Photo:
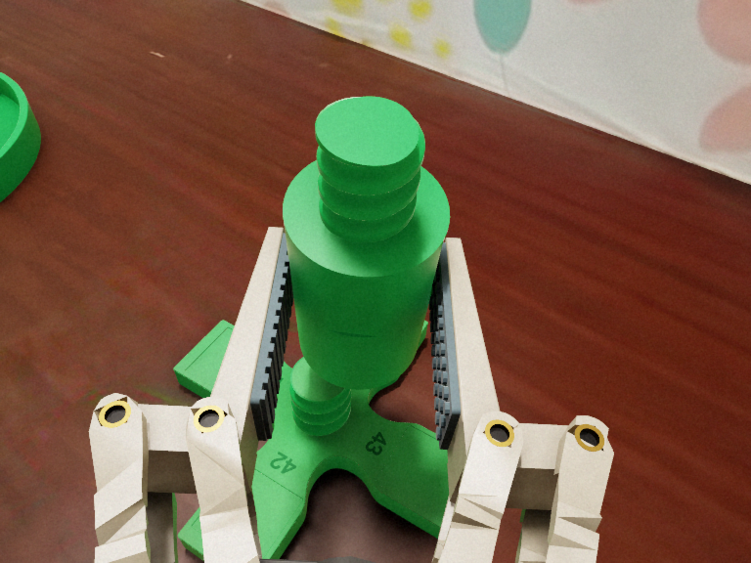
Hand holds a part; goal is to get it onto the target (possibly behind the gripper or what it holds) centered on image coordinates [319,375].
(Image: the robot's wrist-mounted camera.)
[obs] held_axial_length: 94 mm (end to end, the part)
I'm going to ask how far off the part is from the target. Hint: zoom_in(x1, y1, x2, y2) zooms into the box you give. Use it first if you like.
zoom_in(190, 160, 590, 560)
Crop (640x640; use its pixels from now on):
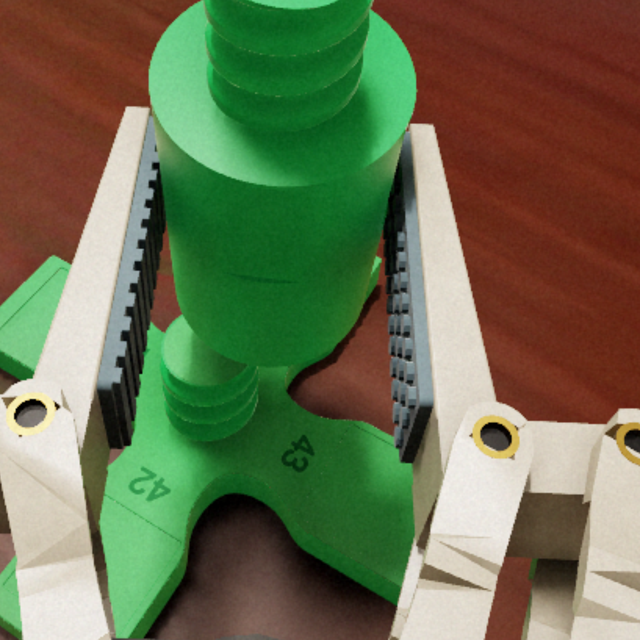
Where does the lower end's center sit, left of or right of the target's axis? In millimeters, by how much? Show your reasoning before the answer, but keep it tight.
Lower end at [271, 277], target at [207, 344]
Gap along the axis ≈ 21.1 mm
Pushed straight on, it lands at [269, 331]
Its miss has a component of 61.5 px right
Scale that way ≈ 4.26 px/mm
Offset = 61.5 / 4.26 = 14.4 mm
Final answer: right, 14.4 mm
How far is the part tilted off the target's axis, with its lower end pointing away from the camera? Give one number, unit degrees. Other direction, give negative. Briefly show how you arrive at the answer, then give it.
If it were straight, the part would be seen about 38° from end-on
It's seen about 28° from end-on
Its back end leans 38 - 28 = 10° toward the camera, so its lower end points away from the camera
Final answer: +10
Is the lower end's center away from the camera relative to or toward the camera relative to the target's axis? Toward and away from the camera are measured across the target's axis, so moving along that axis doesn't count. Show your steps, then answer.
Lower end at [271, 277], target at [207, 344]
Gap along the axis ≈ 21.1 mm
Pushed straight on, it lands at [269, 331]
Its miss has a component of 12.4 px away from the camera
Scale that way ≈ 3.58 px/mm
Offset = 12.4 / 3.58 = 3.5 mm
Final answer: away
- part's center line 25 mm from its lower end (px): [274, 217]
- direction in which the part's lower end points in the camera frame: [-0.05, 0.55, 0.83]
